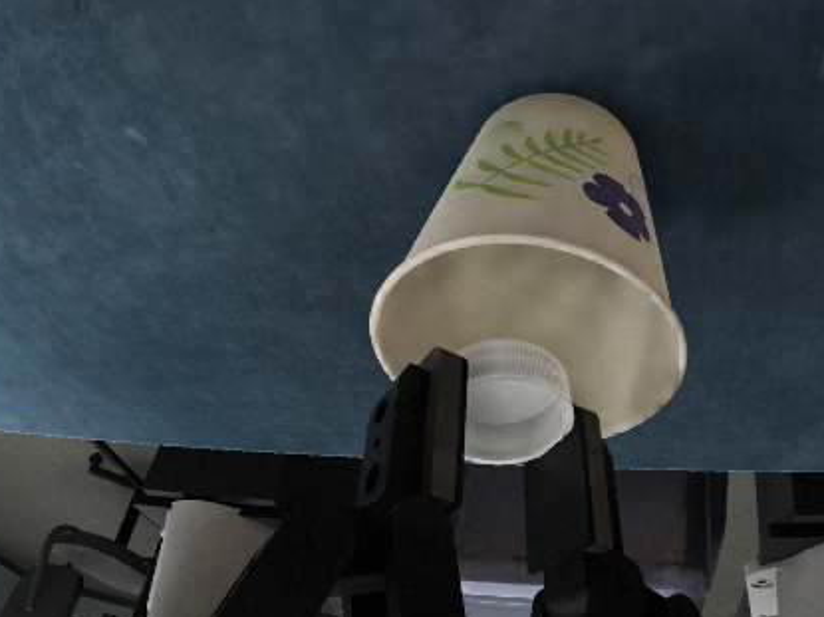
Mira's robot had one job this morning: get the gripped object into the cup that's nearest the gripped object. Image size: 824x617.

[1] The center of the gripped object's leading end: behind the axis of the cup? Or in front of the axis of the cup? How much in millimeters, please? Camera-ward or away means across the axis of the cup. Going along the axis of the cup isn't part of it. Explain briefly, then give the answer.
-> Leading end at (500, 381), cup at (525, 359)
Gap along the axis ≈ 3.0 mm
Pushed straight in, it lands at (502, 371)
Its miss has a component of 15.5 px away from the viewer
Scale that way ≈ 2.63 px/mm
Offset = 15.5 / 2.63 = 5.9 mm
=> 5.9 mm behind
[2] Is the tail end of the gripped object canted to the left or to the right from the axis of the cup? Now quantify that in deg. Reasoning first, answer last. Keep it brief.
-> Leading end at (500, 381)
10 mm back along its center line: (502, 413)
If it were straight, that would be at (494, 415)
The difference has a component of 7.8 px to the right
At about 4.36 px/mm, that's 7.8 / 4.36 = 1.8 mm
Its tail end leans asin(1.8 / 10) = 10° that way, so its leading end points to the left
=> 10 deg right
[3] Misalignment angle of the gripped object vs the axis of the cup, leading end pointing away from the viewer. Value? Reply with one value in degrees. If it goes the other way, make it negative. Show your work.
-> Leading end at (500, 381)
10 mm back along its center line: (502, 413)
If it were straight, that would be at (494, 415)
The difference has a component of 2.3 px toward the viewer
At about 2.46 px/mm, that's 2.3 / 2.46 = 0.9 mm
Its tail end leans asin(0.9 / 10) = 5° that way, so its leading end points away from the viewer
=> +5
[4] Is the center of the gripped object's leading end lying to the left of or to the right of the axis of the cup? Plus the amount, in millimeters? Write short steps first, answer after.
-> Leading end at (500, 381), cup at (525, 359)
Gap along the axis ≈ 3.0 mm
Pushed straight in, it lands at (502, 371)
Its miss has a component of 21.0 px to the left
Scale that way ≈ 4.2 px/mm
Offset = 21.0 / 4.2 = 5.0 mm
=> 5.0 mm left
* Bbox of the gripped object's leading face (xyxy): [436, 334, 564, 420]
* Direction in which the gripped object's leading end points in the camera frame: [-0.06, -0.77, 0.64]
